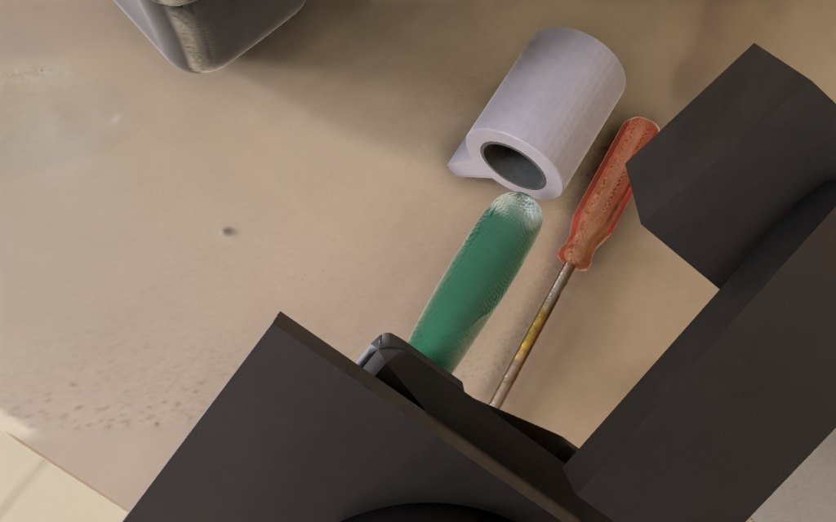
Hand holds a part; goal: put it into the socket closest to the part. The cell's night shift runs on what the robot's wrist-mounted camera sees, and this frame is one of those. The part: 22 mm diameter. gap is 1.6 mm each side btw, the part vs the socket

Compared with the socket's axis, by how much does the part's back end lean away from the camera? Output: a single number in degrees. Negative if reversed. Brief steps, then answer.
Leading end at (527, 198)
50 mm back along its center line: (458, 310)
If it were straight, that would be at (456, 313)
The difference has a component of 2.4 px toward the camera
At about 0.48 px/mm, that's 2.4 / 0.48 = 5.0 mm
Its back end leans asin(5.0 / 50) = 6° that way, so its leading end points away from the camera
Answer: -6

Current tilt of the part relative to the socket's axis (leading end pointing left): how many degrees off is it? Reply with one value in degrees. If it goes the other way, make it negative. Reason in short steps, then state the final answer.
Leading end at (527, 198)
50 mm back along its center line: (458, 310)
If it were straight, that would be at (456, 313)
The difference has a component of 0.0 px right
At about 2.92 px/mm, that's 0.0 / 2.92 = 0.0 mm
Its back end leans asin(0.0 / 50) = 0° that way
Answer: 0

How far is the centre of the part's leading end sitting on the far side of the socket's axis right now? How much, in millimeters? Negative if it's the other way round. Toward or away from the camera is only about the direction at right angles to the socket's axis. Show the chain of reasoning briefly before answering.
Leading end at (527, 198), socket at (512, 166)
Gap along the axis ≈ 7.7 mm
Pushed straight in, it lands at (537, 181)
Its miss has a component of 0.1 px away from the camera
Scale that way ≈ 1.15 px/mm
Offset = 0.1 / 1.15 = 0.1 mm
Answer: 0.1

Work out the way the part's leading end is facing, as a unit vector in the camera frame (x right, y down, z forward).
[0.53, -0.80, 0.30]

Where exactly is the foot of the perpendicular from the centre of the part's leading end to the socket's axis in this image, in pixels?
(502, 182)
